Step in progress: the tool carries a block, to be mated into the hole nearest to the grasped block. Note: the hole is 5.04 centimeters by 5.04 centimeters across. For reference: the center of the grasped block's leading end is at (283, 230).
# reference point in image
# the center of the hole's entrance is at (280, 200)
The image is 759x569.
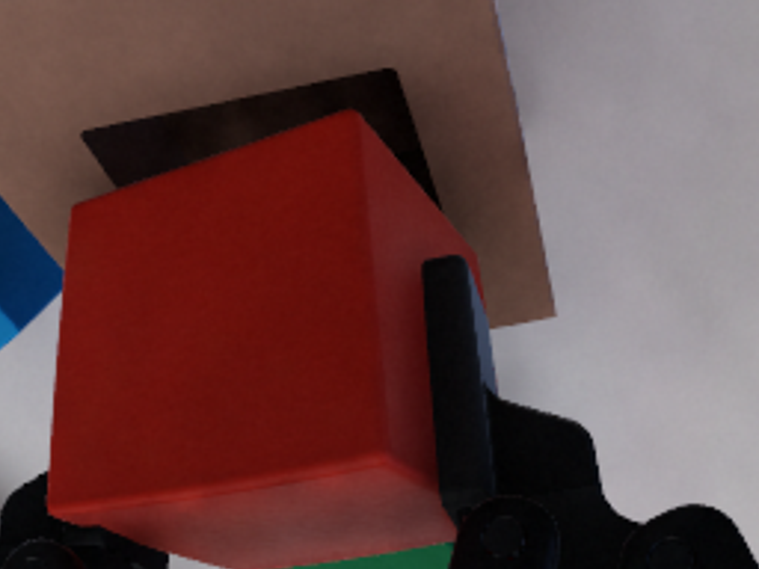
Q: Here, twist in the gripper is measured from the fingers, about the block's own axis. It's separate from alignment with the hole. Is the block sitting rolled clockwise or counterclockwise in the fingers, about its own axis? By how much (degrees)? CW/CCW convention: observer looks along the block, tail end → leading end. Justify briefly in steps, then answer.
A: Across its leading end, its midline runs from (158, 267) to (424, 186)
Square in the fingers, that would run from (145, 256) to (432, 200)
So it's rolled about 10° counterclockwise
Final answer: Counterclockwise, 10 deg
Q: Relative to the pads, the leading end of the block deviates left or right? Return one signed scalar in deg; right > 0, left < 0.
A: 0
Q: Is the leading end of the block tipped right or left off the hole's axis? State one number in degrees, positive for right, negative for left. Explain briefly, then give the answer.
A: Leading end at (283, 230)
30 mm back along its center line: (290, 404)
If it were straight, that would be at (281, 397)
The difference has a component of 9.0 px right
At about 6.9 px/mm, that's 9.0 / 6.9 = 1.3 mm
Its tail end leans asin(1.3 / 30) = 2° that way, so its leading end points left
Final answer: -2
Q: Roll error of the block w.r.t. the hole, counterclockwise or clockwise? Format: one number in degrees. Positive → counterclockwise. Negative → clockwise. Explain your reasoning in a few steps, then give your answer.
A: Across its leading end, its midline runs from (158, 267) to (424, 186)
Matched to the hole, that would run from (144, 255) to (433, 201)
So it's rolled about 11° counterclockwise
Final answer: 11
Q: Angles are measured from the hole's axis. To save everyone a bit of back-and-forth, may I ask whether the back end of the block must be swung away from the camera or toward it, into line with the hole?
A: Toward
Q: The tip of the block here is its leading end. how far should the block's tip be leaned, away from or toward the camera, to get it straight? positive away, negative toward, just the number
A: +5°
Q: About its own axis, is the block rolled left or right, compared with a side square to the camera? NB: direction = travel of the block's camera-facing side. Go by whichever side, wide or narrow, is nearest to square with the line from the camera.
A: Left
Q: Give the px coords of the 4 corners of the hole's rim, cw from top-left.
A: (77, 131), (395, 66), (457, 255), (196, 298)
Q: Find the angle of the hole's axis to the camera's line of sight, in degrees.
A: 53 deg
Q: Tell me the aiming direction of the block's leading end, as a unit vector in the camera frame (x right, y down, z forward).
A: [-0.07, -0.76, 0.65]
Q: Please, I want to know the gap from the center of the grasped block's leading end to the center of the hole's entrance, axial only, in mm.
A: 6.1 mm
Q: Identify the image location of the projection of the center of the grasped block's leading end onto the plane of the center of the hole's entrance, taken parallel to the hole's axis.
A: (284, 200)
